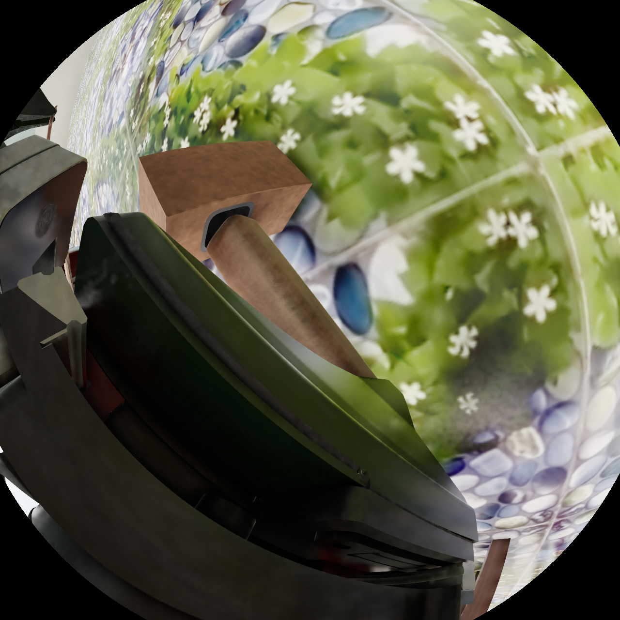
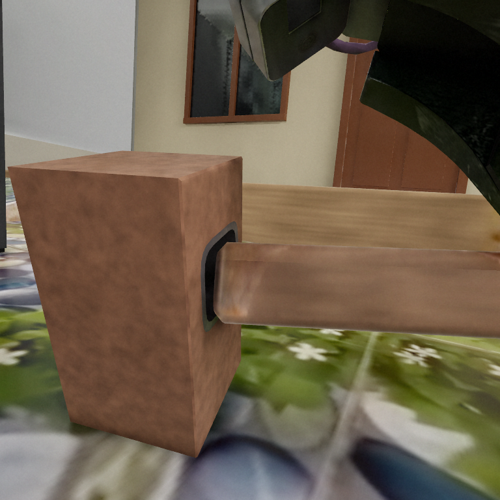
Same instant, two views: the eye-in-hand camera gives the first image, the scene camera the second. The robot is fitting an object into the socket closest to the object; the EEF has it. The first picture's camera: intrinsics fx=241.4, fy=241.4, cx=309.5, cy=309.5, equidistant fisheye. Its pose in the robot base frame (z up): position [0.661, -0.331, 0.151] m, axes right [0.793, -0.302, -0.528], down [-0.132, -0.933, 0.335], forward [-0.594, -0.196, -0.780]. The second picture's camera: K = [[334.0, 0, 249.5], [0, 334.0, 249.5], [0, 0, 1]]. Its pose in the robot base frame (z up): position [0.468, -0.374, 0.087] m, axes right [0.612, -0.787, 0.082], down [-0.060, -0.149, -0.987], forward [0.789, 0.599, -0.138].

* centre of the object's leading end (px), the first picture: (229, 232)
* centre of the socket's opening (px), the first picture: (226, 227)
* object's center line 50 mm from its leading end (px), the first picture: (276, 298)
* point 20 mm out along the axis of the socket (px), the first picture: (244, 253)
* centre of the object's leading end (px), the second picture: (223, 283)
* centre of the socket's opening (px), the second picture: (222, 273)
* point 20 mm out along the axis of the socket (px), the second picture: (278, 280)
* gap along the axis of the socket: 2 mm
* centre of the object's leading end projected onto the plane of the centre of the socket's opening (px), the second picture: (218, 282)
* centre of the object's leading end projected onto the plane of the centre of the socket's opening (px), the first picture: (228, 230)
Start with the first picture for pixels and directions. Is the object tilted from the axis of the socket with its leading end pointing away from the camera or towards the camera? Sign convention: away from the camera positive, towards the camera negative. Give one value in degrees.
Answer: 7.0
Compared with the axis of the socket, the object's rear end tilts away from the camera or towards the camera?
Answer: towards
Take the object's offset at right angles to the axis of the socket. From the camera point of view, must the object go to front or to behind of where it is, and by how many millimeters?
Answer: To front, 4 mm
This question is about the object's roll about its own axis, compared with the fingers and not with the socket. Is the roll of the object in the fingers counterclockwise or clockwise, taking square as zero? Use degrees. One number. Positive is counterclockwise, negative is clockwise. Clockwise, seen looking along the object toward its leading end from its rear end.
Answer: -3.6
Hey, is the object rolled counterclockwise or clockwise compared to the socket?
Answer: clockwise
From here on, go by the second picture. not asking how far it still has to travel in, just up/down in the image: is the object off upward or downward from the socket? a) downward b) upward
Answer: a
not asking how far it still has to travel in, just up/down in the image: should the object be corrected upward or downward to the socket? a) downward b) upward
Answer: b
